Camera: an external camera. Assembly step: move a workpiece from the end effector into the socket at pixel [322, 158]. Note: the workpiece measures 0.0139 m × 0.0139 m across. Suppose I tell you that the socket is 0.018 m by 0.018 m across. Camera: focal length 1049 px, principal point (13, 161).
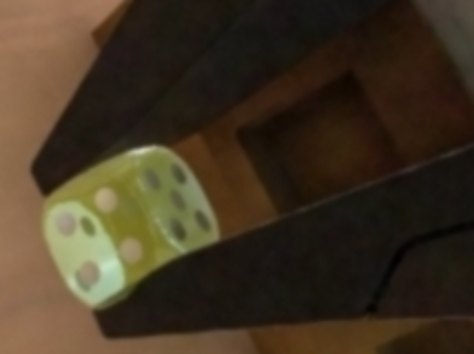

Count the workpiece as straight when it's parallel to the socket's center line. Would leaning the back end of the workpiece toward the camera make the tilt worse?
Yes
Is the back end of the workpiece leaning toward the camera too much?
Yes
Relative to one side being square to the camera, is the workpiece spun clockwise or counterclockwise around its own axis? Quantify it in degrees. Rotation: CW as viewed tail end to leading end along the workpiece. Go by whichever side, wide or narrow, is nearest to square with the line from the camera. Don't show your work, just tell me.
Counterclockwise, 11.5°
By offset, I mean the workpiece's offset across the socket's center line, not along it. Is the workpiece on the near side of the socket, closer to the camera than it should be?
No
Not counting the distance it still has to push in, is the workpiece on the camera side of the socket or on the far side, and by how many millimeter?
On the far side, 13 mm.
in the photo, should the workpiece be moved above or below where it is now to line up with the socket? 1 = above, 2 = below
1
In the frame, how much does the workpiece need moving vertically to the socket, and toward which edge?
1 mm, toward the top edge
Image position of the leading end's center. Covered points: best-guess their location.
(159, 219)
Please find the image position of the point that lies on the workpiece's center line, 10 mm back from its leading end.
(116, 231)
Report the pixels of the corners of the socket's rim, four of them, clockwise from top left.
(232, 131), (345, 59), (422, 190), (299, 253)
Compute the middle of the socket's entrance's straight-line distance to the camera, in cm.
13.6 cm
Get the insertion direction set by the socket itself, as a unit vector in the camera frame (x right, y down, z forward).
[0.64, -0.13, 0.75]
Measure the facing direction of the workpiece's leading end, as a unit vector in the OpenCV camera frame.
[0.59, -0.10, 0.80]
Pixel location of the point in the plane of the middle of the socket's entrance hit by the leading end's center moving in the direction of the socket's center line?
(238, 194)
